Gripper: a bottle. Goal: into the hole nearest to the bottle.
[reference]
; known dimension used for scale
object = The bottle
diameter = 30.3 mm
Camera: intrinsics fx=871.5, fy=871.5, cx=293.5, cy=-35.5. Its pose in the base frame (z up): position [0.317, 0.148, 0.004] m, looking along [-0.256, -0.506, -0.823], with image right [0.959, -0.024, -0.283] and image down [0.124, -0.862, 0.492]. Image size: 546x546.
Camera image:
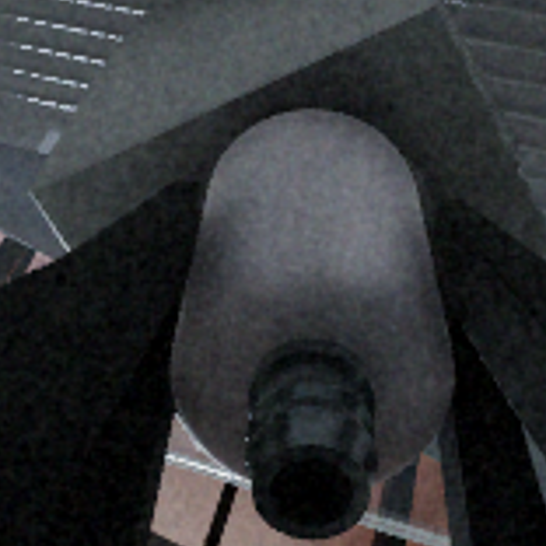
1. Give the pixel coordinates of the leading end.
[312, 200]
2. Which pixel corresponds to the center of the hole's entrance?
[323, 222]
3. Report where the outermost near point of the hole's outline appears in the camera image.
[321, 122]
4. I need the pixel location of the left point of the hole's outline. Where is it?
[214, 224]
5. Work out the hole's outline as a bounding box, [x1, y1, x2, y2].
[215, 123, 432, 314]
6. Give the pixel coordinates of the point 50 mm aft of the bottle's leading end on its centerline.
[311, 488]
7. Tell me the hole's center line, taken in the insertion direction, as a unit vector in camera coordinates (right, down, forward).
[0.01, -0.27, 0.96]
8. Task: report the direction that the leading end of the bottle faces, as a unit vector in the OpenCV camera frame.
[0.02, -0.26, 0.96]
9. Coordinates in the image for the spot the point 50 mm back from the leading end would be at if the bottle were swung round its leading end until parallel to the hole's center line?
[316, 493]
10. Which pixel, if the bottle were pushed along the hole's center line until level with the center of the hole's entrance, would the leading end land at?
[312, 196]
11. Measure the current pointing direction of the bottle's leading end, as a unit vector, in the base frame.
[-0.26, -0.26, -0.93]
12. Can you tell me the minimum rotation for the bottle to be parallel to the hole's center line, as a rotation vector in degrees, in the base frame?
[1, 0, 0]
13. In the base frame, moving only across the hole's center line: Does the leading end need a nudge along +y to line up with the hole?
no
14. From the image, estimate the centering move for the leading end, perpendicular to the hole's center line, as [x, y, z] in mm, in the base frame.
[1.9, -4.2, 0.6]
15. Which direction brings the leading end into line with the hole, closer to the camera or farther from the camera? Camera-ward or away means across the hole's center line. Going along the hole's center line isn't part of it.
farther
